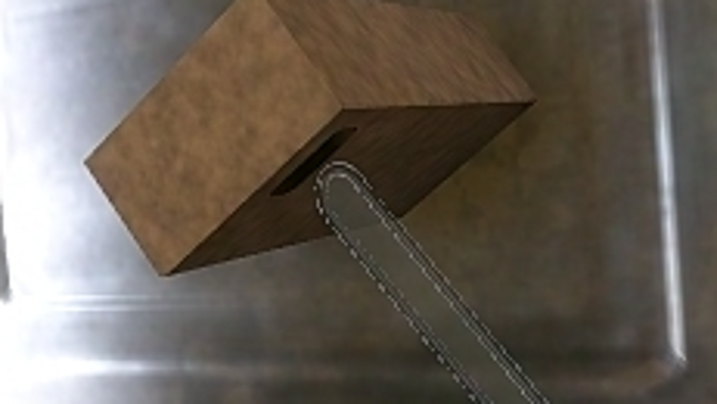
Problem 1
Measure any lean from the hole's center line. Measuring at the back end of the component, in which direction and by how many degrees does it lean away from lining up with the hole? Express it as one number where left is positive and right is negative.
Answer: -5°
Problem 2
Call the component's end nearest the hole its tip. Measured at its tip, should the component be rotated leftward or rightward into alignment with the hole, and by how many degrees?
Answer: Rightward, 5°
